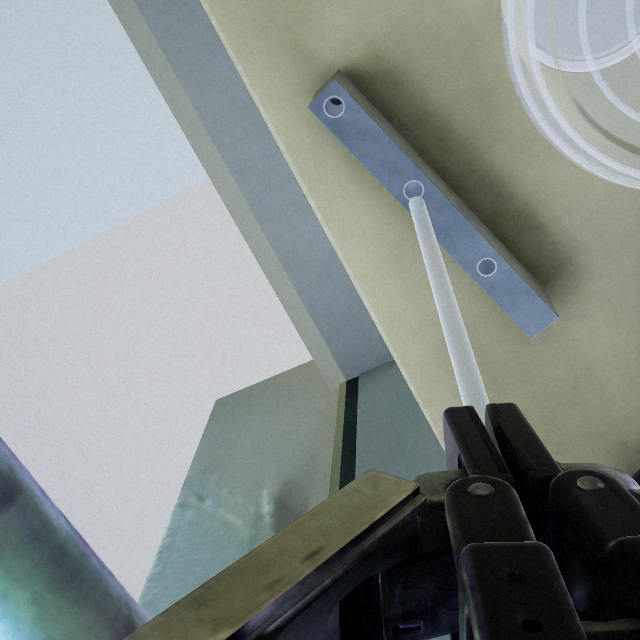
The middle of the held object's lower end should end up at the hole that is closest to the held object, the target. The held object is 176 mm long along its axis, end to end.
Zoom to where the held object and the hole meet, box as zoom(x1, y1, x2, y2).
zoom(360, 160, 460, 260)
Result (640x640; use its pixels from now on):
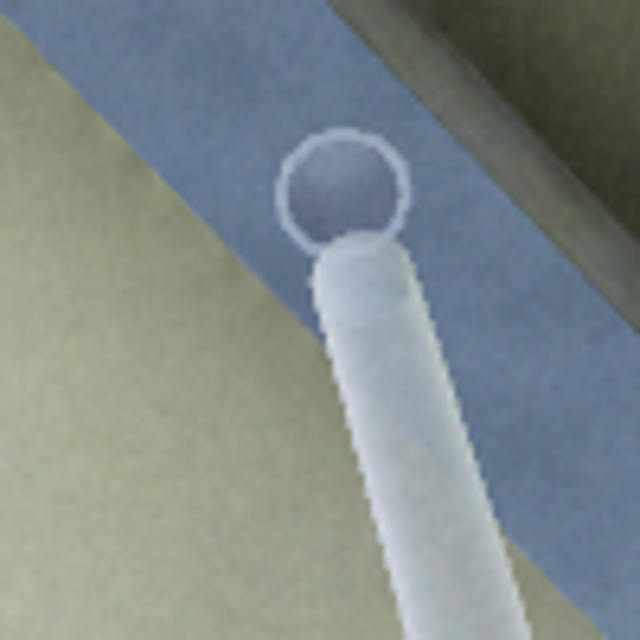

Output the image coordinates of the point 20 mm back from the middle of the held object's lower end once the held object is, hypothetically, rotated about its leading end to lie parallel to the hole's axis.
[381, 385]

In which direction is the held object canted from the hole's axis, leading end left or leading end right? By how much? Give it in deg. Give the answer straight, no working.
3° left

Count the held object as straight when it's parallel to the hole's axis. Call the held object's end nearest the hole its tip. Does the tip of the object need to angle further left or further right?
Further right

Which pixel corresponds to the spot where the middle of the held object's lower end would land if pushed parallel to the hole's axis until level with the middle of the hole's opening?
[357, 250]

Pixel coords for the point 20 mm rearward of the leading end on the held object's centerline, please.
[403, 418]

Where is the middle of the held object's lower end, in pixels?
[362, 278]

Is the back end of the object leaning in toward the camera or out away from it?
away

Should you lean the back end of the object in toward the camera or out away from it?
toward

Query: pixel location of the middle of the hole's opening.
[343, 194]

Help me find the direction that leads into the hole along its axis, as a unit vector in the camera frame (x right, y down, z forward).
[0.07, -0.43, 0.90]

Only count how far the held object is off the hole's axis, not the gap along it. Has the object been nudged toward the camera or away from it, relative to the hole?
Away from it

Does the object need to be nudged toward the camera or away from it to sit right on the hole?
Toward it
